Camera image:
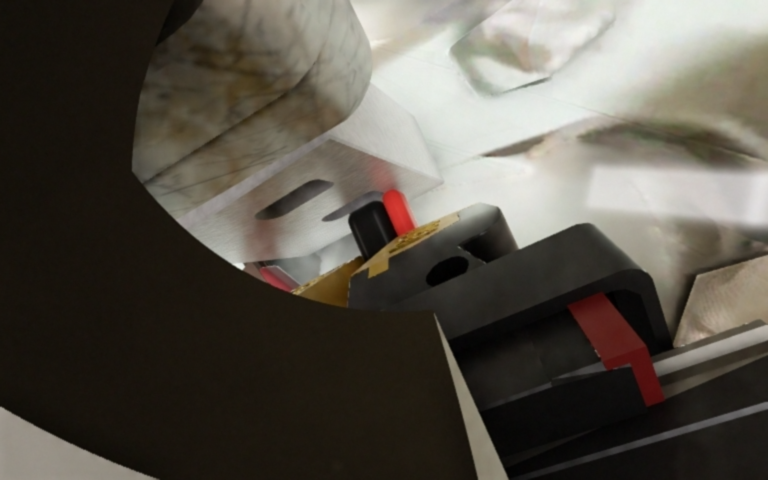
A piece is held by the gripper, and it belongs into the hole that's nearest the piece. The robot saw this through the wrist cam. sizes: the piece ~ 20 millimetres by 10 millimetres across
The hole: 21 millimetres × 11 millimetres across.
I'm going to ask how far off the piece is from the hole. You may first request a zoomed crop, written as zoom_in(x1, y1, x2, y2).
zoom_in(300, 110, 490, 300)
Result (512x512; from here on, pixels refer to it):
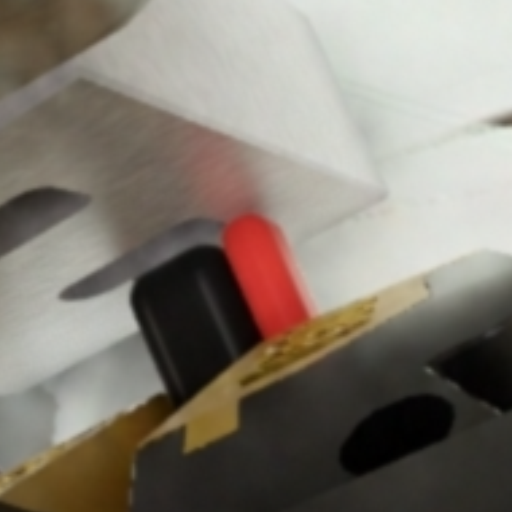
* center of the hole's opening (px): (139, 261)
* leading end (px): (197, 246)
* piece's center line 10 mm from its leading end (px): (230, 321)
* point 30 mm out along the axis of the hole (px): (240, 502)
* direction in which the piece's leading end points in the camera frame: [-0.39, -0.91, 0.16]
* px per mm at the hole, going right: 8.6
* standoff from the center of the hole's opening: 0.1 mm
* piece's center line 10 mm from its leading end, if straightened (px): (230, 322)
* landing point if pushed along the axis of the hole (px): (196, 245)
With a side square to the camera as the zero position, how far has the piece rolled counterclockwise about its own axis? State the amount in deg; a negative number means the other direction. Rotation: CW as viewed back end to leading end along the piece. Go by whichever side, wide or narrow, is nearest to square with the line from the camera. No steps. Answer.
18
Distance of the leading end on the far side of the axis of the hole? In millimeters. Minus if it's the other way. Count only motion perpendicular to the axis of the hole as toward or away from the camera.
3.6
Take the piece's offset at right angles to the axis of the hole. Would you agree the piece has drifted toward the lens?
No
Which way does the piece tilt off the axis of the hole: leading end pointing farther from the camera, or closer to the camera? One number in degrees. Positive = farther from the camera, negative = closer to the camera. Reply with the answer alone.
1
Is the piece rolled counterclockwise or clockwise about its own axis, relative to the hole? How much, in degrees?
clockwise, 4 degrees
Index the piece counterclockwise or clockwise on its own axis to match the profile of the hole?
counterclockwise
